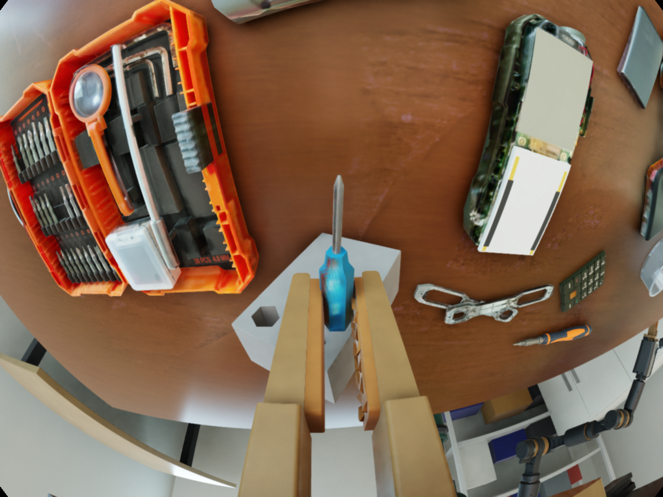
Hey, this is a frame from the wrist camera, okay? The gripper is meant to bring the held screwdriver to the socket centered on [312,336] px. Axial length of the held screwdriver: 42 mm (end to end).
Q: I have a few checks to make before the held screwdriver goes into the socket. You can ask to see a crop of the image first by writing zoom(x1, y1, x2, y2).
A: zoom(180, 170, 450, 440)
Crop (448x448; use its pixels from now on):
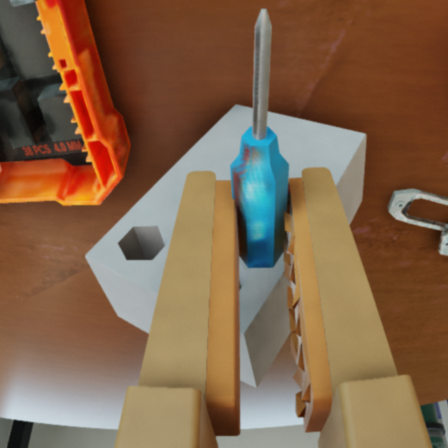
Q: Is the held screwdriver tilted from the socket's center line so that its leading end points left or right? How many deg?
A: Left, 3.9°
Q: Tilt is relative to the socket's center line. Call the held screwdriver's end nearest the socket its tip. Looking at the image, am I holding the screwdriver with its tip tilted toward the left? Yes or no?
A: Yes
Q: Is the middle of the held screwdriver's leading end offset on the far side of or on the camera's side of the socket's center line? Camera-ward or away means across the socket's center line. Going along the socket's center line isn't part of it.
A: Camera's side
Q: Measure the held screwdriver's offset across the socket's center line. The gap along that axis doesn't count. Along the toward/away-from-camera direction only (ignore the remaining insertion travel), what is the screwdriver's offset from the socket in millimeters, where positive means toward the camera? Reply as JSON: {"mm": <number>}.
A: {"mm": 11}
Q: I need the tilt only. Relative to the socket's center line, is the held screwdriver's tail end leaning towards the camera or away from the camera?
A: Towards
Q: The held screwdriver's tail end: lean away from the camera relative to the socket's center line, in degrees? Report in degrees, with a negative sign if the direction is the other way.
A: -4.2
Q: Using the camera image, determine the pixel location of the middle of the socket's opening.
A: (220, 276)
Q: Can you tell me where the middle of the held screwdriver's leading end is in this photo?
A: (260, 253)
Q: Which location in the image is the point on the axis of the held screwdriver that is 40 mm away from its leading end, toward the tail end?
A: (258, 25)
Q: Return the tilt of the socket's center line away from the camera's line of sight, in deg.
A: 37.7°
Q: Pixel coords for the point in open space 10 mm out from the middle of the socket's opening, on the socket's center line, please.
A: (212, 245)
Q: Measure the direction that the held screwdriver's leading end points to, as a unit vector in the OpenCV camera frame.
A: [0.02, 0.78, 0.63]
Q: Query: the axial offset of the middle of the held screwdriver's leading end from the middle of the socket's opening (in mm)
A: 18 mm
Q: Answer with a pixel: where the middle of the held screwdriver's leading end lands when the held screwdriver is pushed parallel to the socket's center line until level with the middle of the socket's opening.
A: (268, 313)
